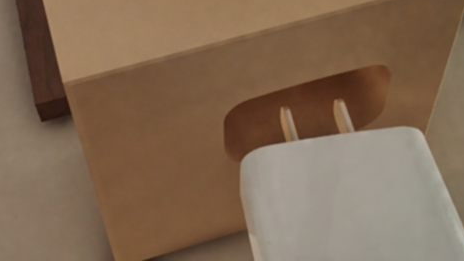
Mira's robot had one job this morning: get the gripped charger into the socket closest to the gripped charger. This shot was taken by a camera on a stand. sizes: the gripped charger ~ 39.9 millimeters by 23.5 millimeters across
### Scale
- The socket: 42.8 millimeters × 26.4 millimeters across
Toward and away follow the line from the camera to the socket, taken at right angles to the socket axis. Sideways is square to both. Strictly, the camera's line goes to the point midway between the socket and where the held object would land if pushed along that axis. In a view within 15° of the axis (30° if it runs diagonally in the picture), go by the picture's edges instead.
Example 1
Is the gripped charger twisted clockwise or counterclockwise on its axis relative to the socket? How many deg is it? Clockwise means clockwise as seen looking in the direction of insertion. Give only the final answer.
0.7° clockwise
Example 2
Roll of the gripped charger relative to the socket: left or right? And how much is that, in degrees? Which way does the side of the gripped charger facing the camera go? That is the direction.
0.7° right
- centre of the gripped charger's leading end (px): (310, 106)
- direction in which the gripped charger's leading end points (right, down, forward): [-0.13, -0.73, 0.67]
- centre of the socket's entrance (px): (307, 115)
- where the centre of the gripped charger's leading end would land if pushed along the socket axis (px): (305, 97)
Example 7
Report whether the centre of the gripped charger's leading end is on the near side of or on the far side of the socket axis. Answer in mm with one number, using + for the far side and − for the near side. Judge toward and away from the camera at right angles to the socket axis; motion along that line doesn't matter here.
-7.1
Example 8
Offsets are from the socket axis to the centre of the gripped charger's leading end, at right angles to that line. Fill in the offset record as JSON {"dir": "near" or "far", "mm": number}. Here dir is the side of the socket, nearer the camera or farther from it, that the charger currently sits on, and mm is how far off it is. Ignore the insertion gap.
{"dir": "near", "mm": 7.1}
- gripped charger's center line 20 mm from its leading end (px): (333, 179)
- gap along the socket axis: 2.8 mm
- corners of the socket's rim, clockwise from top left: (222, 105), (395, 57), (380, 123), (225, 168)
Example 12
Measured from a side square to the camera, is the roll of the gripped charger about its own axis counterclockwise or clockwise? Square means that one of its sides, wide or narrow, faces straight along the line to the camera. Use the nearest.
clockwise
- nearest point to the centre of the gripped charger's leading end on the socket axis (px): (311, 123)
